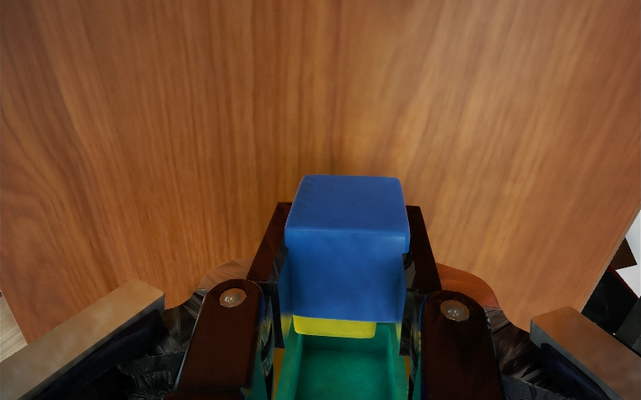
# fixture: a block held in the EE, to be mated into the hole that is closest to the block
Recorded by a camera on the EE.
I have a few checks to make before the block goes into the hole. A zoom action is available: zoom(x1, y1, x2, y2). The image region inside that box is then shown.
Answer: zoom(230, 130, 500, 400)
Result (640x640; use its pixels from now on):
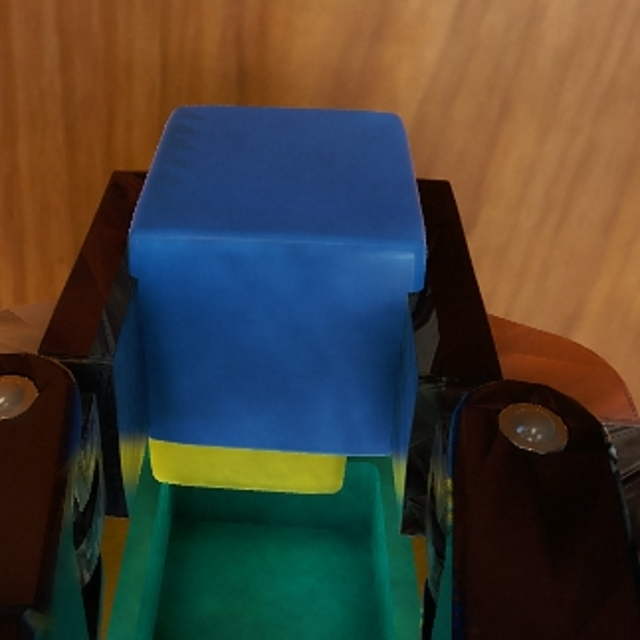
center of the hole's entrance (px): (267, 551)
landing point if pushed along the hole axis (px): (270, 533)

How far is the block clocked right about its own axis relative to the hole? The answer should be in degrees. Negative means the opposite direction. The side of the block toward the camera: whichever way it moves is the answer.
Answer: -1
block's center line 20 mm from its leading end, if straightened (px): (277, 235)
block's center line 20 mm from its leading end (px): (277, 237)
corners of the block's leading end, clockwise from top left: (179, 284), (382, 295), (399, 466), (140, 447)
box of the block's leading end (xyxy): [140, 284, 399, 466]

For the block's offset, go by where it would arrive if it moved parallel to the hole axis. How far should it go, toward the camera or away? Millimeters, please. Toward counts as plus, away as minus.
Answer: +3.1 mm

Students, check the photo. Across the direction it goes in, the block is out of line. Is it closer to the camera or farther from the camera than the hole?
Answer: Farther
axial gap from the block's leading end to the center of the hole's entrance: 33.6 mm

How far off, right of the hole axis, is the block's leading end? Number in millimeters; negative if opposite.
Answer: 0.3
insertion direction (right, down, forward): [0.02, 0.88, 0.48]
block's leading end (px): (274, 363)

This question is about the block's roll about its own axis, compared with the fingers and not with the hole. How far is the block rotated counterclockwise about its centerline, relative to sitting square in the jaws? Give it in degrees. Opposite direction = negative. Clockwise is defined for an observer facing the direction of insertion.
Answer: -1
